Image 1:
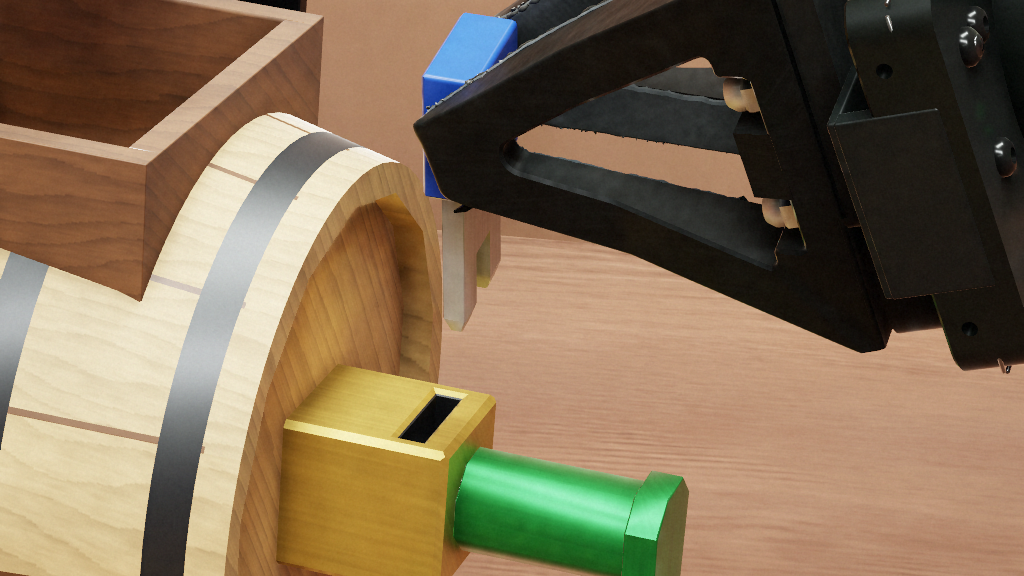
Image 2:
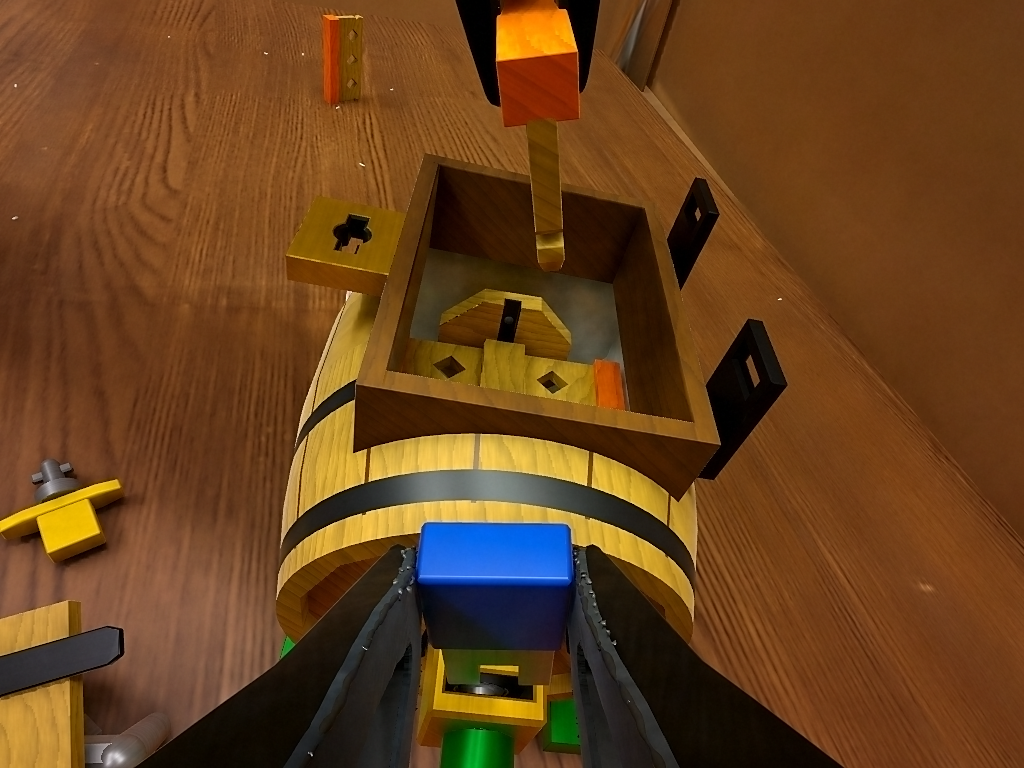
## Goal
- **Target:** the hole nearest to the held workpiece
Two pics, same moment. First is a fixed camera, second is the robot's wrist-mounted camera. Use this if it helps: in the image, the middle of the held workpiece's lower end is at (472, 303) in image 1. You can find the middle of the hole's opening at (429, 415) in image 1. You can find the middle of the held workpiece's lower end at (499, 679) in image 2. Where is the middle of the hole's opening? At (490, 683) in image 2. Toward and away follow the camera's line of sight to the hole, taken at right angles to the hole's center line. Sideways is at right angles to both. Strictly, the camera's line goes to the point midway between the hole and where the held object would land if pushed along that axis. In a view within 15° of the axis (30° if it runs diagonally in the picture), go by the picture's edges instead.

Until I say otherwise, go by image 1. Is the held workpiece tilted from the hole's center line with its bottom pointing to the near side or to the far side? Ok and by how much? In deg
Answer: 11° to the far side
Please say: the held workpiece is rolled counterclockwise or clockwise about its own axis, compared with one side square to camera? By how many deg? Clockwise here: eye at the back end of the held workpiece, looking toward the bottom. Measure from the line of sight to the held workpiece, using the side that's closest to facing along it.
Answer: 18° clockwise
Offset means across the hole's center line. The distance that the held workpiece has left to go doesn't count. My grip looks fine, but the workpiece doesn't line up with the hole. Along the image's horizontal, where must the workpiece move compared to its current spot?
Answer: To the left of it.
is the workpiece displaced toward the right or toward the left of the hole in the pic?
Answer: toward the right
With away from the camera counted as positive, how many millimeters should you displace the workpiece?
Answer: 4.0 mm
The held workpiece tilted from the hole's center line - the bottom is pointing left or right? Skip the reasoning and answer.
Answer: right
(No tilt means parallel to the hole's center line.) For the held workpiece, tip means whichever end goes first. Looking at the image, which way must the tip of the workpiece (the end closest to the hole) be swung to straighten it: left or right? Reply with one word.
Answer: left
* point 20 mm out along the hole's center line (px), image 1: (437, 309)
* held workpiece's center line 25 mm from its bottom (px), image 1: (471, 179)
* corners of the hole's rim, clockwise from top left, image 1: (435, 388), (464, 394), (424, 442), (394, 435)
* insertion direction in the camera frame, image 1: [-0.07, 0.92, 0.39]
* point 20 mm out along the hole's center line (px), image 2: (507, 652)
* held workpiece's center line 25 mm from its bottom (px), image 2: (497, 626)
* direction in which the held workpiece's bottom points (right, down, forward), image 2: [0.00, 0.71, 0.71]
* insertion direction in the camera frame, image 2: [-0.21, 0.68, 0.70]
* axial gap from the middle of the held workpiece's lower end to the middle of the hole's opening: 23.5 mm
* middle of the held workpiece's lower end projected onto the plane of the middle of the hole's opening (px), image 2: (479, 714)
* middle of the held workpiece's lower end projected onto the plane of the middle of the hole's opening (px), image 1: (463, 427)
